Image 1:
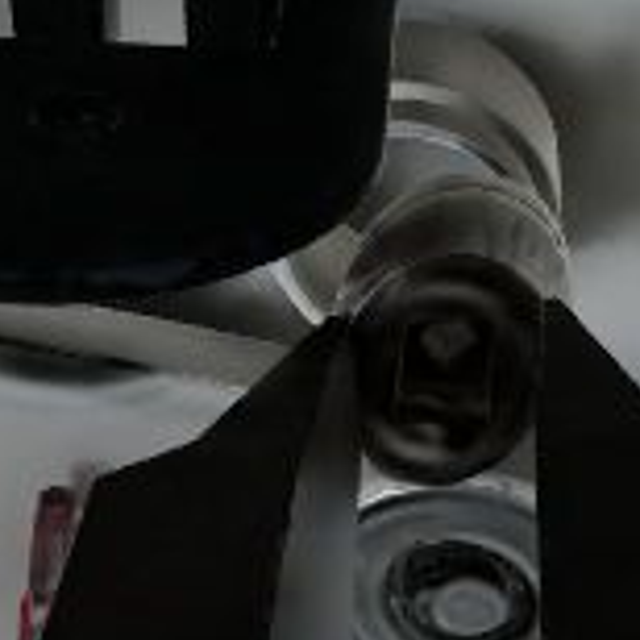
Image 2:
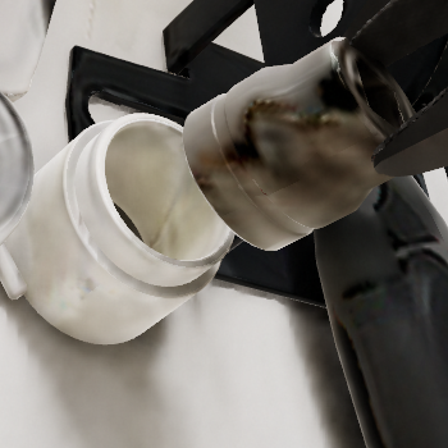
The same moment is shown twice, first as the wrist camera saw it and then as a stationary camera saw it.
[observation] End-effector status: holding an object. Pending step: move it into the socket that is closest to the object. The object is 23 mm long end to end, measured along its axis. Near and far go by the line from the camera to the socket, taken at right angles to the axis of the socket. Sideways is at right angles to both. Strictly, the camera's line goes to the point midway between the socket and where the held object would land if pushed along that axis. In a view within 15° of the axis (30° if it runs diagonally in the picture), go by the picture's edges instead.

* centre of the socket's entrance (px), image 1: (406, 242)
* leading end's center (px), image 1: (456, 287)
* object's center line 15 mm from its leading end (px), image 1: (451, 354)
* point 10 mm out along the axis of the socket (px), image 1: (401, 302)
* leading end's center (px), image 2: (234, 181)
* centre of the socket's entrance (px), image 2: (170, 188)
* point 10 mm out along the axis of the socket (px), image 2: (214, 150)
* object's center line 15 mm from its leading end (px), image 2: (325, 125)
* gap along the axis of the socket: 10.6 mm
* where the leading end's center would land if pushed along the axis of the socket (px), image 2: (185, 222)
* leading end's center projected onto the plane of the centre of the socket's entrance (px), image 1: (459, 223)

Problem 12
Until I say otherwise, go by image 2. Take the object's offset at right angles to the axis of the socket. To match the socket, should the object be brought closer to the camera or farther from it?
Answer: Farther

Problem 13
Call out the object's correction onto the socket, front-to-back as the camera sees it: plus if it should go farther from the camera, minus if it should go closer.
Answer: +1.9 mm

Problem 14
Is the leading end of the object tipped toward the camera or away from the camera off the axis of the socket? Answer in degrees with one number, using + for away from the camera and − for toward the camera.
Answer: -9

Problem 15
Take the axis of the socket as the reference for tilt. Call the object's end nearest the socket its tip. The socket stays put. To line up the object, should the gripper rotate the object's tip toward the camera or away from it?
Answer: Rotate the tip 9° away from the camera.

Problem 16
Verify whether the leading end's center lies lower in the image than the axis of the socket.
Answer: yes

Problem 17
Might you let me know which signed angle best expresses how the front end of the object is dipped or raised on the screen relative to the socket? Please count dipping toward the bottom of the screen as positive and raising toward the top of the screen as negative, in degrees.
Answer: -8°

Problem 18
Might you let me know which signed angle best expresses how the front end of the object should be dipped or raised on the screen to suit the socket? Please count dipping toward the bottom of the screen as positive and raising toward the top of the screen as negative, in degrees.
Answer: +8°
